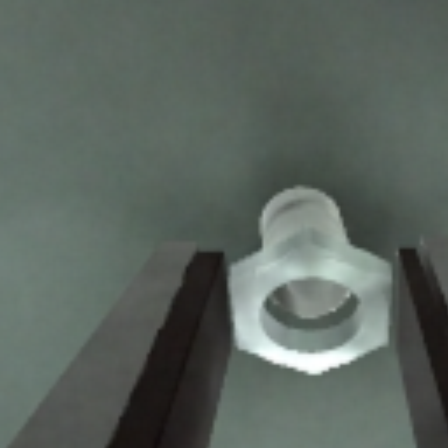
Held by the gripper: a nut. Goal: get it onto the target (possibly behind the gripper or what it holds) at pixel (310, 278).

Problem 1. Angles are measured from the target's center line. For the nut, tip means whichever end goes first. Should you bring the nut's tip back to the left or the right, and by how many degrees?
The left, 6°

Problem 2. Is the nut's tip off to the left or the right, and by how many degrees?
The right, 6°

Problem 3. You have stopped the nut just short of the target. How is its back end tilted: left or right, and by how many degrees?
Left, 6°

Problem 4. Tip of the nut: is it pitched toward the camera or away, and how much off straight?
Toward, 15°

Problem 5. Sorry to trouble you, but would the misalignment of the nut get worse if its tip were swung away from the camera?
No

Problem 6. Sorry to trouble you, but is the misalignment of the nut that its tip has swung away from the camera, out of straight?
No
